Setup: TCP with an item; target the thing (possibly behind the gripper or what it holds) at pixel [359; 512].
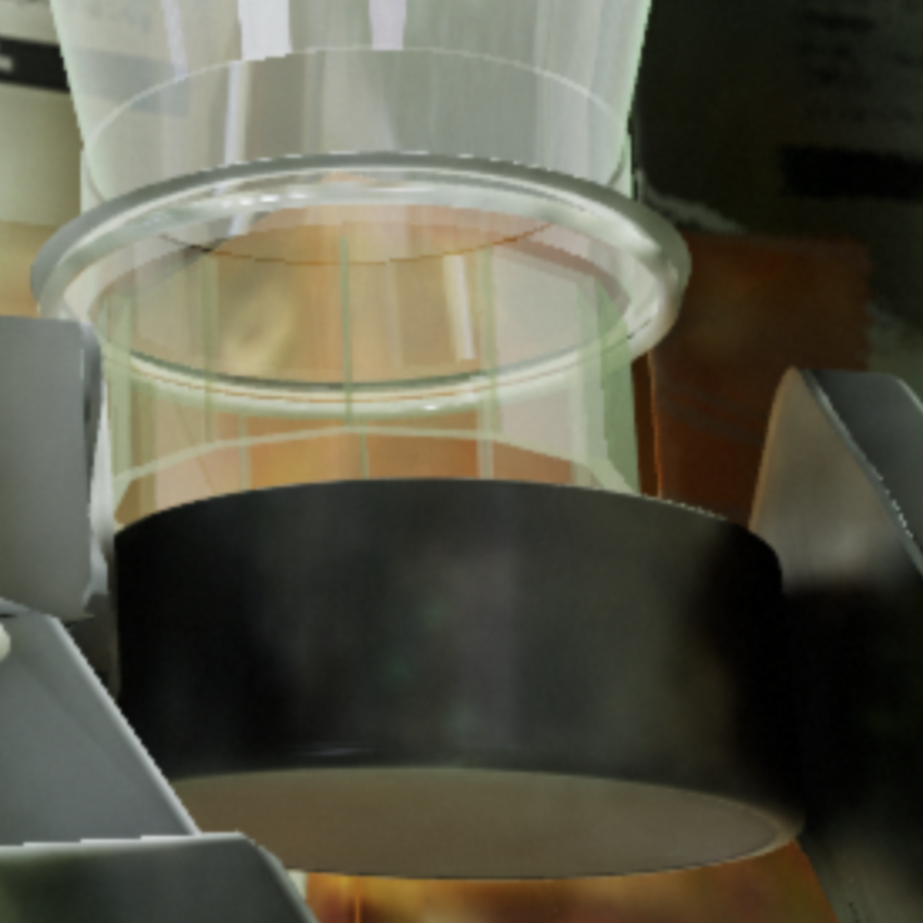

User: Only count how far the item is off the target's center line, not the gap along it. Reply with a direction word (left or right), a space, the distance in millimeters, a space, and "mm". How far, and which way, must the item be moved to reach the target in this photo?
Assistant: left 4 mm

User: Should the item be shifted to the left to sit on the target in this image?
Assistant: Yes
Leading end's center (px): [430, 563]

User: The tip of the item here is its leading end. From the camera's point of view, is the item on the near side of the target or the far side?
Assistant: The near side.
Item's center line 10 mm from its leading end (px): [433, 737]

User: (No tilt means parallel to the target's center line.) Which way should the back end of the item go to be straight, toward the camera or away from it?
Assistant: Toward the camera, by 2°.

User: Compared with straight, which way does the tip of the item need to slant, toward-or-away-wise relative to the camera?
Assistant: Away from the camera

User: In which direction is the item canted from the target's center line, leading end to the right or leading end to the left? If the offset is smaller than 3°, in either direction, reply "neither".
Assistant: neither
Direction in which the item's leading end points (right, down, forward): [0.04, -0.95, 0.31]
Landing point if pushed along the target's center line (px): [426, 458]

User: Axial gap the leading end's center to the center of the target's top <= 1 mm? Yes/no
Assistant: No
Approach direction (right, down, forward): [0.04, -0.94, 0.34]
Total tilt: 2°
